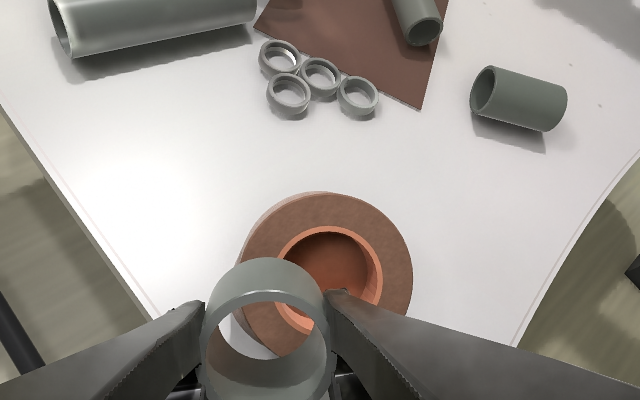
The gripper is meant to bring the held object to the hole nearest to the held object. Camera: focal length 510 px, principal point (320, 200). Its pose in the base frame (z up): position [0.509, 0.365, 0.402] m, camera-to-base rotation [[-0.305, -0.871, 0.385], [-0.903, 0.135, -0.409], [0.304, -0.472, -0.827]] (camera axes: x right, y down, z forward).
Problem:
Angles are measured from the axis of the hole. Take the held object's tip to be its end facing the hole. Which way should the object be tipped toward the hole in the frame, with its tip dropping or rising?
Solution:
dropping
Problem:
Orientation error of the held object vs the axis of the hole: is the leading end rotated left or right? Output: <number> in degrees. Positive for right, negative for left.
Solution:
+1
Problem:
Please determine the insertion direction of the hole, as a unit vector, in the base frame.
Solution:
[0.46, -0.30, -0.84]
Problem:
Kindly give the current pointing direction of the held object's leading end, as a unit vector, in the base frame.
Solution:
[0.55, -0.33, -0.77]
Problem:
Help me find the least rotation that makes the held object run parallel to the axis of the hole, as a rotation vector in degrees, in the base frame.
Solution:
[3, 6, -1]
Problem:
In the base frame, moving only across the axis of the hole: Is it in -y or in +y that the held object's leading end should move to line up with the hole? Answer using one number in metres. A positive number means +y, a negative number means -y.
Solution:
-0.0174
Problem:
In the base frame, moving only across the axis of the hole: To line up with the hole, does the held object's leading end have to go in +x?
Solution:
No
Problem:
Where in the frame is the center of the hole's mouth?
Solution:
(327, 282)
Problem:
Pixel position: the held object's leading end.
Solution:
(266, 313)
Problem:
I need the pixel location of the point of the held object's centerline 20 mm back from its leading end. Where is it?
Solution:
(266, 354)
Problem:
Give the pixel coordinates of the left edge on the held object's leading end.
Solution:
(207, 314)
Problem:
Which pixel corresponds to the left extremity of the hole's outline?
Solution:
(276, 283)
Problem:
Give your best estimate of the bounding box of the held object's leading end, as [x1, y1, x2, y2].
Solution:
[207, 256, 324, 367]
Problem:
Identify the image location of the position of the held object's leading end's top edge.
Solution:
(266, 256)
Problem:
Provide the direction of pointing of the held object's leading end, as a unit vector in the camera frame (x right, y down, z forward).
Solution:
[-0.10, -0.16, 0.98]
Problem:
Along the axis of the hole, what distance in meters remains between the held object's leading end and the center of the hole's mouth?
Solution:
Can't tell exactly when looking along the axis: about 0.0280 to 0.0440 m. A look from the side would help.
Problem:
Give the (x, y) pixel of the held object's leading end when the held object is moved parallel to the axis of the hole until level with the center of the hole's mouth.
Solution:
(263, 283)
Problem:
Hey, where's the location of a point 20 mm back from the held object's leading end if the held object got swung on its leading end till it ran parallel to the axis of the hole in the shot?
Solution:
(269, 342)
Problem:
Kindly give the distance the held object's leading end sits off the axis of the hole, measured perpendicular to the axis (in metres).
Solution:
0.0184 m
